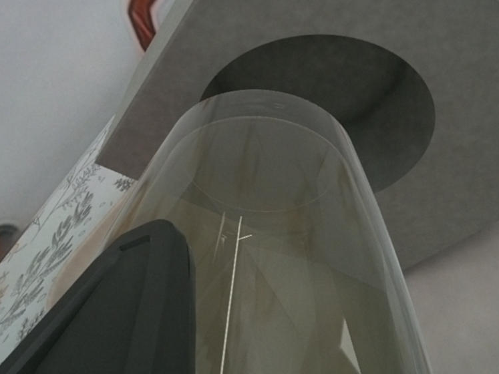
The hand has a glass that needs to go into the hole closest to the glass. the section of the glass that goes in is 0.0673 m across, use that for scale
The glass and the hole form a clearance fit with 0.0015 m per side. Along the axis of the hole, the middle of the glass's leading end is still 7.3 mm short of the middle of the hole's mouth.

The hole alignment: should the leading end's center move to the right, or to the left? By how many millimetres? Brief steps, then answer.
Leading end at (260, 160), hole at (312, 136)
Gap along the axis ≈ 7.3 mm
Pushed straight in, it lands at (261, 142)
Its miss has a component of 51.0 px to the left
Scale that way ≈ 3.3 px/mm
Offset = 51.0 / 3.3 = 15.5 mm
=> 15.5 mm right
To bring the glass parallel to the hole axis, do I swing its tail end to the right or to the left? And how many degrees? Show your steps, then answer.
Leading end at (260, 160)
50 mm back along its center line: (244, 337)
If it were straight, that would be at (249, 340)
The difference has a component of 4.5 px to the left
At about 4.81 px/mm, that's 4.5 / 4.81 = 0.9 mm
Its tail end leans asin(0.9 / 50) = 1° that way, so its leading end points to the right
=> 1° right
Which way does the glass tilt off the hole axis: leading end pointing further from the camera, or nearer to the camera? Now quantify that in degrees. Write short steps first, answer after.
Leading end at (260, 160)
50 mm back along its center line: (244, 337)
If it were straight, that would be at (249, 340)
The difference has a component of 2.3 px nearer to the camera
At about 1.91 px/mm, that's 2.3 / 1.91 = 1.2 mm
Its tail end leans asin(1.2 / 50) = 1° that way, so its leading end points further from the camera
=> 1° further
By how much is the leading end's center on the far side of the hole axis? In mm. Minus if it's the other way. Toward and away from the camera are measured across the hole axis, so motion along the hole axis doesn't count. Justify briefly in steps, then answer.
Leading end at (260, 160), hole at (312, 136)
Gap along the axis ≈ 7.3 mm
Pushed straight in, it lands at (261, 142)
Its miss has a component of 6.8 px further from the camera
Scale that way ≈ 2.32 px/mm
Offset = 6.8 / 2.32 = 2.9 mm
=> 2.9
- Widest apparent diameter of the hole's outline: 240 px
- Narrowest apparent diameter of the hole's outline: 171 px
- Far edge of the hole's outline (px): (308, 206)
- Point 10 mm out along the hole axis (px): (313, 161)
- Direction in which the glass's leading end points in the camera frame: [0.06, -0.66, 0.75]
